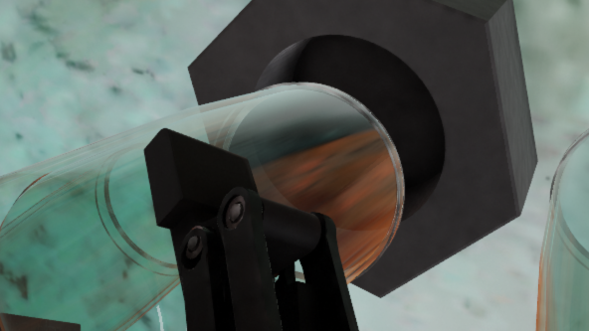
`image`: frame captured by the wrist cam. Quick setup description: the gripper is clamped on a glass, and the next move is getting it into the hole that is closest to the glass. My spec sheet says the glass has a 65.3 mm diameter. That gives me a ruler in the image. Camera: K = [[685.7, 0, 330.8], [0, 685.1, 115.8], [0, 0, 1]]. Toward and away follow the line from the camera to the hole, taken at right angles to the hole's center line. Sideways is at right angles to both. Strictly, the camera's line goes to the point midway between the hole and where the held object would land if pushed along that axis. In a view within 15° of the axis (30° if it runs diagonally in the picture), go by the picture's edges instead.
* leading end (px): [308, 182]
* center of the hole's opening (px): [342, 137]
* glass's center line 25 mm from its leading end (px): [271, 201]
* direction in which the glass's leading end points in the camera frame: [0.39, -0.13, 0.91]
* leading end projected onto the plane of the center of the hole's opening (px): [320, 170]
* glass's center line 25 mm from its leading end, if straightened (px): [272, 218]
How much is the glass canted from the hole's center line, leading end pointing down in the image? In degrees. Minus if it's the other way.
8
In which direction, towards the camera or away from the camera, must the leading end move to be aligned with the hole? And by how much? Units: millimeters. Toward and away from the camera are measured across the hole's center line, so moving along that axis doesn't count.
15.0 mm towards
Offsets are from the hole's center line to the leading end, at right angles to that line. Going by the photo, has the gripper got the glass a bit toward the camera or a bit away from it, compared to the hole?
A bit away from the camera, 15.0 mm.
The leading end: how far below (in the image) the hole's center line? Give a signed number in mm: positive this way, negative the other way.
2.8
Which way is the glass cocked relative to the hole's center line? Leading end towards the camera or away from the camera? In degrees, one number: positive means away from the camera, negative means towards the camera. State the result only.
8
